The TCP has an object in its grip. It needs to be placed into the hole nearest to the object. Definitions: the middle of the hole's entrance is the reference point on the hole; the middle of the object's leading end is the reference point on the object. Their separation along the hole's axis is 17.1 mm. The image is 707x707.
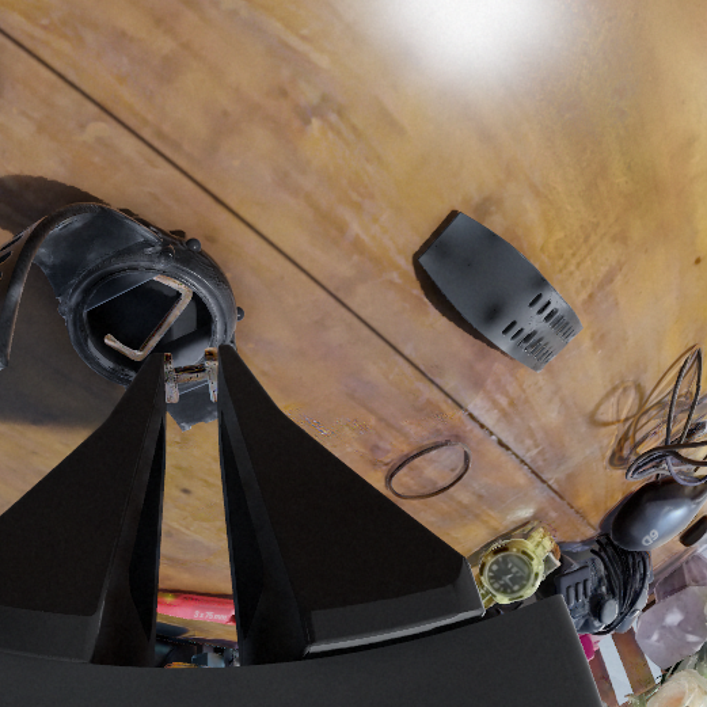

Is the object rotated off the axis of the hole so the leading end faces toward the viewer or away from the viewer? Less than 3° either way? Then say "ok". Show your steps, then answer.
If it were straight, the object would be seen about 42° from end-on
It's seen about 34° from end-on
Its back end leans 42 - 34 = 8° toward the viewer, so its leading end points away from the viewer
So: Away
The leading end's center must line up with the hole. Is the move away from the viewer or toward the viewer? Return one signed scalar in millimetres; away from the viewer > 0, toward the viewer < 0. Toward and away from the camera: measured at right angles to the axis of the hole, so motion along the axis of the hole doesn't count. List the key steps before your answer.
Leading end at (191, 373), hole at (146, 330)
Gap along the axis ≈ 17.1 mm
Pushed straight in, it lands at (193, 331)
Its miss has a component of 5.1 px toward the viewer
Scale that way ≈ 2.98 px/mm
Offset = 5.1 / 2.98 = 1.7 mm
So: 1.7
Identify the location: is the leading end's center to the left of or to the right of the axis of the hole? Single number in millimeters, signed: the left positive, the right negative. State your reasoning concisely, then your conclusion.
Leading end at (191, 373), hole at (146, 330)
Gap along the axis ≈ 17.1 mm
Pushed straight in, it lands at (193, 331)
Its miss has a component of 46.4 px to the right
Scale that way ≈ 3.74 px/mm
Offset = 46.4 / 3.74 = 12.4 mm
So: -12.4
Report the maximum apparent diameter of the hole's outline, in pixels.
133
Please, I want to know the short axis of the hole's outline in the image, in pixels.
106
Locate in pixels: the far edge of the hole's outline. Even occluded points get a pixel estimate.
(143, 379)
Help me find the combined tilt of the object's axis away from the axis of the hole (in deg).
8
